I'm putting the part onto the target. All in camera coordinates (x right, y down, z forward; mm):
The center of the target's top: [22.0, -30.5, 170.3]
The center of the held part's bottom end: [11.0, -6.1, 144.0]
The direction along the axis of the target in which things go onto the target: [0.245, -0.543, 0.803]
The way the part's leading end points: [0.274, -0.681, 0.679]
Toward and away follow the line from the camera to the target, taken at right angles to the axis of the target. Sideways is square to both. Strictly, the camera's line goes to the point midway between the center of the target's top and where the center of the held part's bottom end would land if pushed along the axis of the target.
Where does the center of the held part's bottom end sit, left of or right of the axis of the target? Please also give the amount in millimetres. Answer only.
Left, 0.7 mm
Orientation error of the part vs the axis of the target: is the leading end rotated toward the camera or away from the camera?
Toward
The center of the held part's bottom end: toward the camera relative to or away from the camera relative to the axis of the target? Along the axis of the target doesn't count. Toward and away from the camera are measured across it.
Away
